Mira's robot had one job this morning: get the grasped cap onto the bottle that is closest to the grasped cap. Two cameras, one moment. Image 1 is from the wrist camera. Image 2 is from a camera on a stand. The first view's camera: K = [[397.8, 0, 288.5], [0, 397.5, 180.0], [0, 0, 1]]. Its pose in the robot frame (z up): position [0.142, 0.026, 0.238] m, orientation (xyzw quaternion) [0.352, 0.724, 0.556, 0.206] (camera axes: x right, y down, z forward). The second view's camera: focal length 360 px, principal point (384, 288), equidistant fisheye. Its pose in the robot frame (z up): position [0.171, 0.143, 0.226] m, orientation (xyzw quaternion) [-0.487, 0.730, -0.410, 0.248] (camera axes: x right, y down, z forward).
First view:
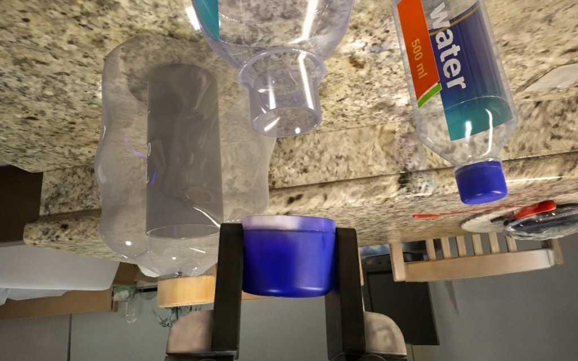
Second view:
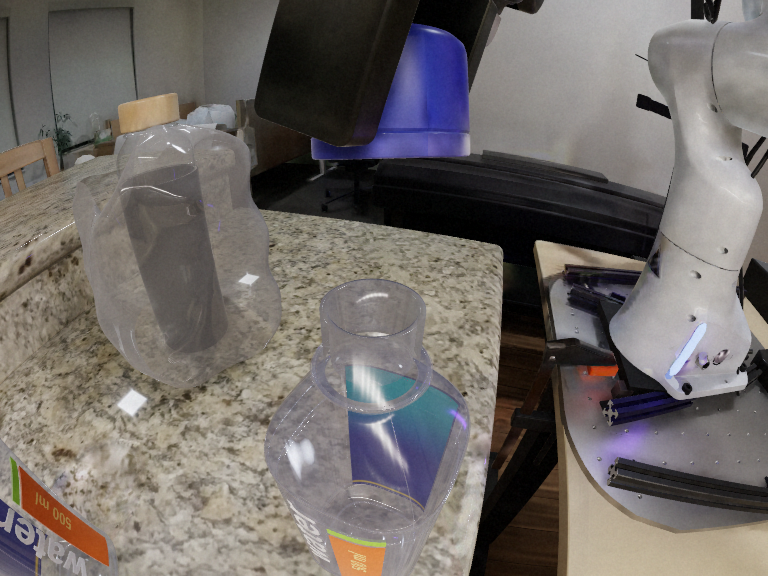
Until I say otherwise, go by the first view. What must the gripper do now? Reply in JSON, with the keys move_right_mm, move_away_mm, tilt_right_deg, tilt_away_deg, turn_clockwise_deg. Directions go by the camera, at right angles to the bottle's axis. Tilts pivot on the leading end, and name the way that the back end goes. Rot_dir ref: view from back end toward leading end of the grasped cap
{"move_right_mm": 2.8, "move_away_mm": 1.8, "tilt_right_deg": 7, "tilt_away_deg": -7, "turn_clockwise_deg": 0}
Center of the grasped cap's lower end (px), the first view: (287, 219)
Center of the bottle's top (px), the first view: (286, 122)
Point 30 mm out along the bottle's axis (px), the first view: (295, 204)
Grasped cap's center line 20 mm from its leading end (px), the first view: (285, 282)
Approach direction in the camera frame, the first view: [-0.09, -0.95, 0.30]
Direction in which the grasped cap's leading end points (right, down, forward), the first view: [0.03, -0.98, 0.18]
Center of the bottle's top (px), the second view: (372, 306)
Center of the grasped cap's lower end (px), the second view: (391, 155)
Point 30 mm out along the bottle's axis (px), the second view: (376, 181)
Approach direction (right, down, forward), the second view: [-0.04, 0.84, 0.54]
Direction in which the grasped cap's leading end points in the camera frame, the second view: [0.03, 0.92, 0.39]
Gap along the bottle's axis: 35.0 mm
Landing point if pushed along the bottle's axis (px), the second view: (384, 302)
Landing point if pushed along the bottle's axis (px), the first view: (278, 121)
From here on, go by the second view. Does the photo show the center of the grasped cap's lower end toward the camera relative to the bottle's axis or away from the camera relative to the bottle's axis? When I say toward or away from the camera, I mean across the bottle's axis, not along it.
Away
